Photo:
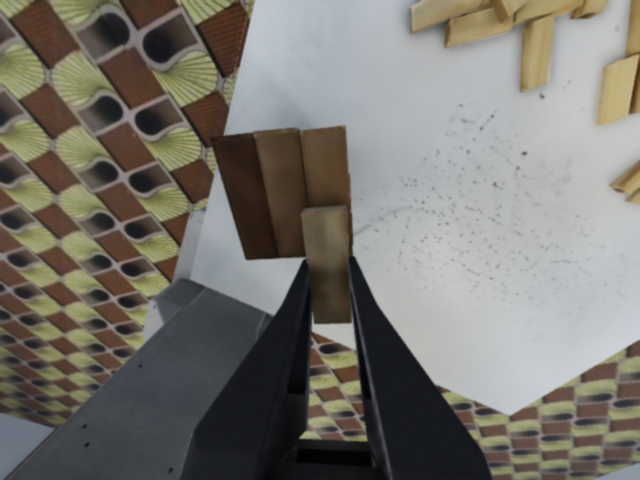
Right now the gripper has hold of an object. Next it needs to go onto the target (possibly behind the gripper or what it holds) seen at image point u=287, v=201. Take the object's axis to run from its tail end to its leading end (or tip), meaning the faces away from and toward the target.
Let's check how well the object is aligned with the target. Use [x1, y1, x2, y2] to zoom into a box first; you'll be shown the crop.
[200, 80, 530, 410]
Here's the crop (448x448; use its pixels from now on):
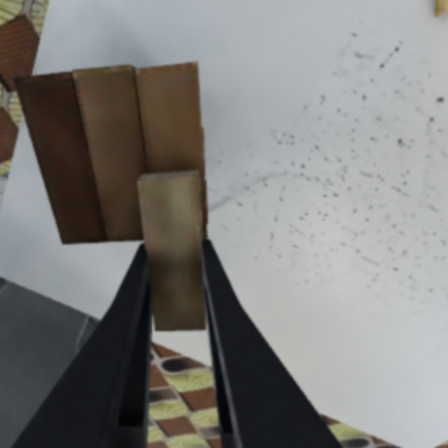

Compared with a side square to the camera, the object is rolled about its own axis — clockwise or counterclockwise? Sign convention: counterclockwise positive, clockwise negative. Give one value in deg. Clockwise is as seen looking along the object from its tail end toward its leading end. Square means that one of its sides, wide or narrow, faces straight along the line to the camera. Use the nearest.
7

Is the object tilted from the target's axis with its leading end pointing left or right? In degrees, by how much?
1° right

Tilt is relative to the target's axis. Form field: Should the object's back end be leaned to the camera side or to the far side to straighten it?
The back end should be leaned 4° to the far side.

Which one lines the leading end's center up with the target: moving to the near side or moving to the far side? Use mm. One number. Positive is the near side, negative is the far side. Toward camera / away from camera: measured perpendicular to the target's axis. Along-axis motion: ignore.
26.0

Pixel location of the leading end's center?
x=176, y=248

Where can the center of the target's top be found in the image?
x=118, y=165

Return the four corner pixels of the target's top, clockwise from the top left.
x=70, y=69, x=132, y=60, x=156, y=240, x=108, y=244

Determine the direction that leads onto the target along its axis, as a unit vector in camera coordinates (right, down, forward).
[0.06, -0.39, 0.92]

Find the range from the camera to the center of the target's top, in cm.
11.1 cm

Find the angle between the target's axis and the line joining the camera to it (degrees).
18

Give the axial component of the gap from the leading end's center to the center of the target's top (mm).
5.4

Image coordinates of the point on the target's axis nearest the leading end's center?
x=115, y=168

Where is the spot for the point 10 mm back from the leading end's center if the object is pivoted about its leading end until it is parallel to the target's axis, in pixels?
x=175, y=261

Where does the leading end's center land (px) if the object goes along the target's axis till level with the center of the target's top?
x=176, y=242

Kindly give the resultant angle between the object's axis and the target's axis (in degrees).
4
